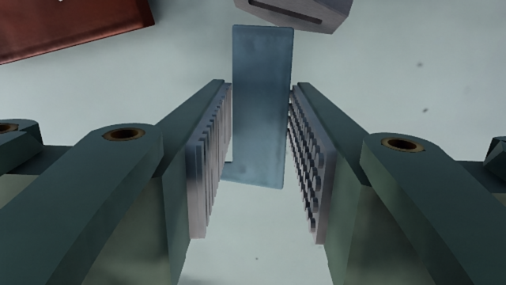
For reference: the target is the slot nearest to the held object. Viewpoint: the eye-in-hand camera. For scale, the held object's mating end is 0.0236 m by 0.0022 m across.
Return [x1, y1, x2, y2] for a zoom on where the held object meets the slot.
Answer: [50, 0, 320, 270]
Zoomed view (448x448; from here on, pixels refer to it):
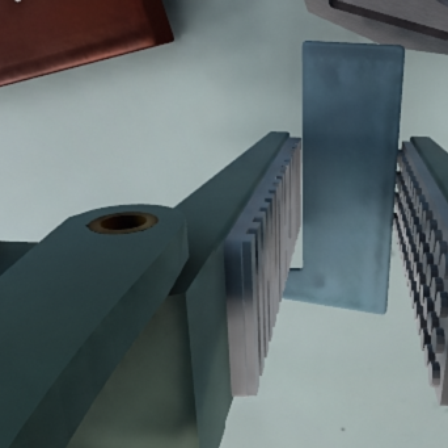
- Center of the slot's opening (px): (389, 20)
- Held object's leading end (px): (353, 41)
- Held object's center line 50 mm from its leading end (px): (337, 253)
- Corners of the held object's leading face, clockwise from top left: (301, 37), (404, 45), (405, 45), (304, 38)
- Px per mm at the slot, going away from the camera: 1.4
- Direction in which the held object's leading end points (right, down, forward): [0.07, -0.93, -0.36]
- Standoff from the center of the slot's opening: 7 mm
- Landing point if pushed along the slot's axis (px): (361, 10)
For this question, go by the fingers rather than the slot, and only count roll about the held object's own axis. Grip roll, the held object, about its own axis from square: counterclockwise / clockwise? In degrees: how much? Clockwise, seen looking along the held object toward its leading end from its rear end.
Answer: Counterclockwise, 12°
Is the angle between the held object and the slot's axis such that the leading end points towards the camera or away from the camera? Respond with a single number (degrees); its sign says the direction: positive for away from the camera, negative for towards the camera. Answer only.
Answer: -13
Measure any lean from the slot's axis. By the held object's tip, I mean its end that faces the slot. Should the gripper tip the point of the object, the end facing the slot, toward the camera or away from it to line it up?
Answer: Away from it
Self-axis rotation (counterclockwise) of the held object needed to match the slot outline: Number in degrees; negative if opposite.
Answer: -8
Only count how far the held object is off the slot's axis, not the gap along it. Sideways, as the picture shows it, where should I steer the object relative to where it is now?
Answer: Further right
